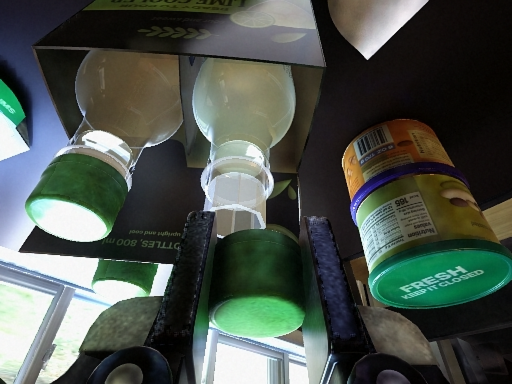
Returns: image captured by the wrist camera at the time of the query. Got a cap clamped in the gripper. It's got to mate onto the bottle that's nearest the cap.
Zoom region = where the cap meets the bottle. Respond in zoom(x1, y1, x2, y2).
zoom(180, 160, 370, 350)
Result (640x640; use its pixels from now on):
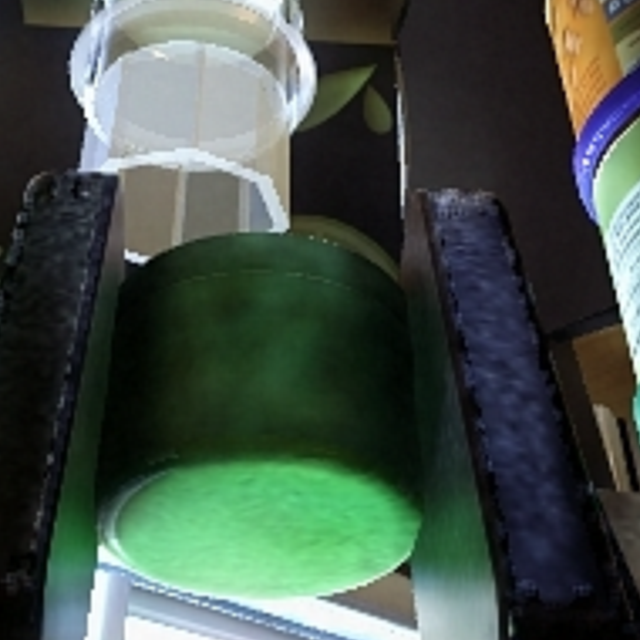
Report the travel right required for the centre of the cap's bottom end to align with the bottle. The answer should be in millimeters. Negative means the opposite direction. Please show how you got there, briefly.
Leading end at (260, 331), bottle at (182, 215)
Gap along the axis ≈ 14.4 mm
Pushed straight on, it lands at (263, 193)
Its miss has a component of 80.1 px right
Scale that way ≈ 10.56 px/mm
Offset = 80.1 / 10.56 = 7.6 mm
Final answer: -7.6
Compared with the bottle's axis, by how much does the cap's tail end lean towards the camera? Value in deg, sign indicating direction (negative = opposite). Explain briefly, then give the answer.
Leading end at (260, 331)
10 mm back along its center line: (259, 439)
If it were straight, that would be at (258, 445)
The difference has a component of 5.6 px closer to the camera
At about 5.54 px/mm, that's 5.6 / 5.54 = 1.0 mm
Its tail end leans asin(1.0 / 10) = 6° that way, so its leading end points farther from the camera
Final answer: 6
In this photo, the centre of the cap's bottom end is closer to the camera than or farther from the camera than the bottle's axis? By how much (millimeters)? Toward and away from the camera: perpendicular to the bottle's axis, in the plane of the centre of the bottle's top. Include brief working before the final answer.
Leading end at (260, 331), bottle at (182, 215)
Gap along the axis ≈ 14.4 mm
Pushed straight on, it lands at (263, 193)
Its miss has a component of 26.1 px closer to the camera
Scale that way ≈ 6.29 px/mm
Offset = 26.1 / 6.29 = 4.1 mm
Final answer: Closer, 4.1 mm
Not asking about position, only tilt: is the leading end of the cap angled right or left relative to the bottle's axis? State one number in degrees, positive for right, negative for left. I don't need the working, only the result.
0
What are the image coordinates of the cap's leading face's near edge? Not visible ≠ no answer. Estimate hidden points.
(271, 230)
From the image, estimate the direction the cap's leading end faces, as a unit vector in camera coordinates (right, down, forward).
[0.02, -0.67, 0.74]
